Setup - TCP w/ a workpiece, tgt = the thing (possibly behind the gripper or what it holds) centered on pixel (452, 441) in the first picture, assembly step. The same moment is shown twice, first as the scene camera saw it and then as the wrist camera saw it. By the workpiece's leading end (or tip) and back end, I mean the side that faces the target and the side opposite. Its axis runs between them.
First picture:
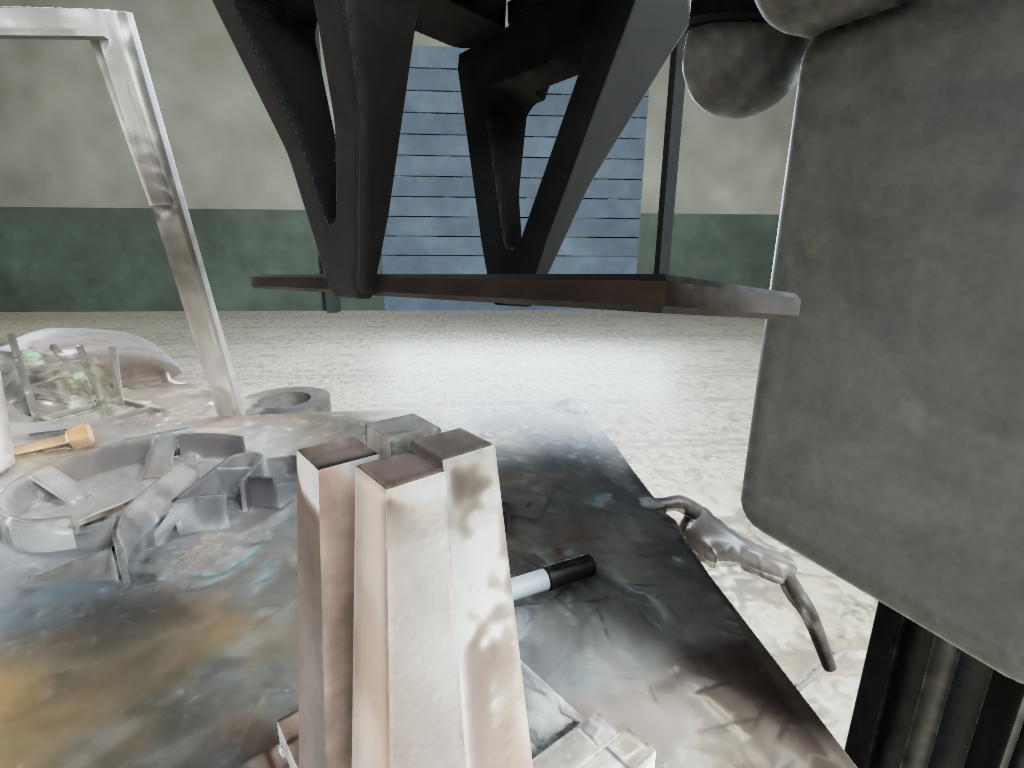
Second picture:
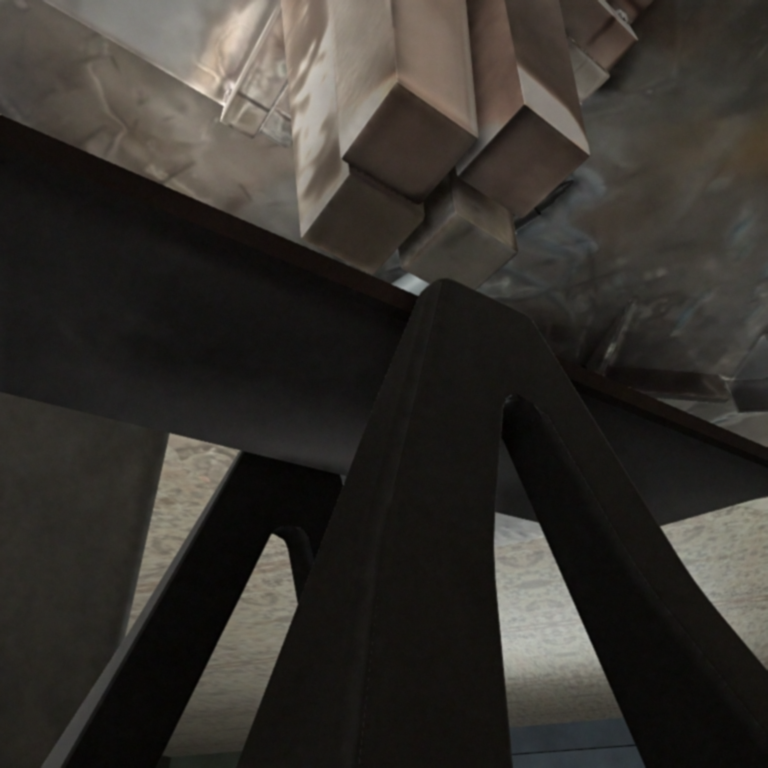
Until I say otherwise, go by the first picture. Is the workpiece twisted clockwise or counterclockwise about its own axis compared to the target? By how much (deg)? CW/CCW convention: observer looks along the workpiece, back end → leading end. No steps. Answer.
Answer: counterclockwise, 1°
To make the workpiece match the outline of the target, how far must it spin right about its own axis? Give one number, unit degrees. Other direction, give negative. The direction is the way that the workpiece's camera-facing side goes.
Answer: -1
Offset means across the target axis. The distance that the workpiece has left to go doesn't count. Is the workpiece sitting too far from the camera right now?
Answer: No
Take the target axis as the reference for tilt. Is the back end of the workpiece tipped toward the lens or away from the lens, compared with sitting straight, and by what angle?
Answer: Away from the lens, 7°
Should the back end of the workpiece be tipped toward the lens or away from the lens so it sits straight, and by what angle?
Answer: Toward the lens, 7°
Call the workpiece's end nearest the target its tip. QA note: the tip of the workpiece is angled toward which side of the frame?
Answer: Left
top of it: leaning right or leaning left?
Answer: right
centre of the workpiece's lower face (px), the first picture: (439, 299)
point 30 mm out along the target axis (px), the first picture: (449, 329)
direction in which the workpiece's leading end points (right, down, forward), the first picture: [-0.06, 0.99, 0.15]
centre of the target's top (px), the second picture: (361, 229)
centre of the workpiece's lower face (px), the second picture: (376, 392)
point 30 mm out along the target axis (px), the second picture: (362, 358)
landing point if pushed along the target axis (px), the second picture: (372, 222)
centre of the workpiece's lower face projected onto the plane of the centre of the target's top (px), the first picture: (443, 443)
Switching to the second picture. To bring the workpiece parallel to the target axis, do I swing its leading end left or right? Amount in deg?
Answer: left, 1°
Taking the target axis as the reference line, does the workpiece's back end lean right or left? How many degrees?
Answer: left, 1°
